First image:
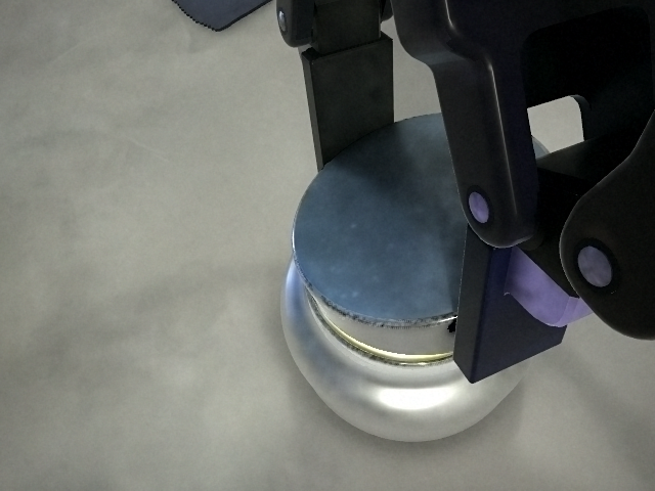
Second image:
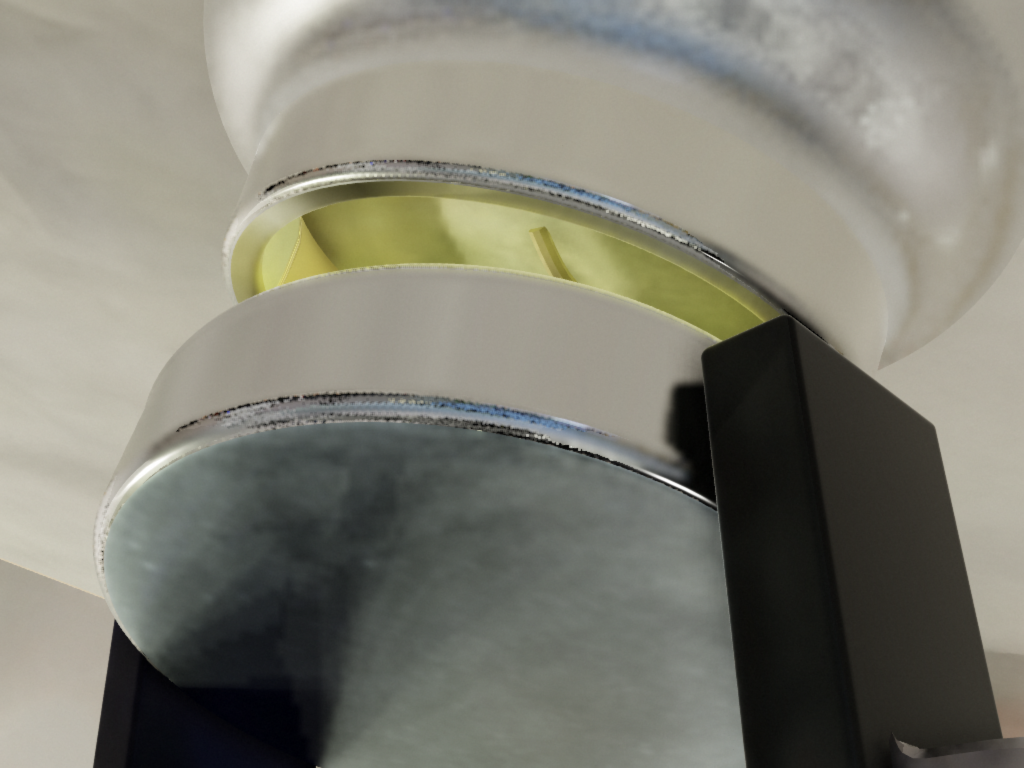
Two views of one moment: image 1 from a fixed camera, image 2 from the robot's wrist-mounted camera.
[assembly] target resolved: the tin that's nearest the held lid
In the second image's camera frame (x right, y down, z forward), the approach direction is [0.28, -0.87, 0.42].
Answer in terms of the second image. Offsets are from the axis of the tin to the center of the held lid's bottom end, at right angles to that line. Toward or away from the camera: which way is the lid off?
Away from the camera

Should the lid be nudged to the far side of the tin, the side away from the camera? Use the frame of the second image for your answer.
No

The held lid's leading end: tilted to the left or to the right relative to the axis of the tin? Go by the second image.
left

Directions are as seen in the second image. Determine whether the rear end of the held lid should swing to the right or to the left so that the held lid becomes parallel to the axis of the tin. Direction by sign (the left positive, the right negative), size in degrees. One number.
5

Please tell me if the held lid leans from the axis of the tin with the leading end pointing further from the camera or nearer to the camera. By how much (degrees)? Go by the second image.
16° further

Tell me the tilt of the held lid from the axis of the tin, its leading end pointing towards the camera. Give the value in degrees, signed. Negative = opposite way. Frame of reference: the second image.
-16
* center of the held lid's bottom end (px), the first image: (427, 238)
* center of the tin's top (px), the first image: (408, 258)
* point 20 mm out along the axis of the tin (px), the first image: (409, 222)
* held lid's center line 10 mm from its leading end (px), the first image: (419, 212)
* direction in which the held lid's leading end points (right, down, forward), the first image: [0.34, 0.59, 0.74]
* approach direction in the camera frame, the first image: [0.12, 0.45, 0.88]
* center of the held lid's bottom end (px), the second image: (495, 526)
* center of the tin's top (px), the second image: (528, 377)
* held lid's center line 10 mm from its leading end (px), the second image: (475, 624)
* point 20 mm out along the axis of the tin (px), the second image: (463, 585)
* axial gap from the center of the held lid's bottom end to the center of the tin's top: 12.8 mm
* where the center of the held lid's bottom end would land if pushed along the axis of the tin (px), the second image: (534, 401)
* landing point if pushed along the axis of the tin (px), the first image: (425, 260)

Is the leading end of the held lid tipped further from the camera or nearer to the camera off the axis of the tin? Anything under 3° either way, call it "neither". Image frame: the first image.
nearer

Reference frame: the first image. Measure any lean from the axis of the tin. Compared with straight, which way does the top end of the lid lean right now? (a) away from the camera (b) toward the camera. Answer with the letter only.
a
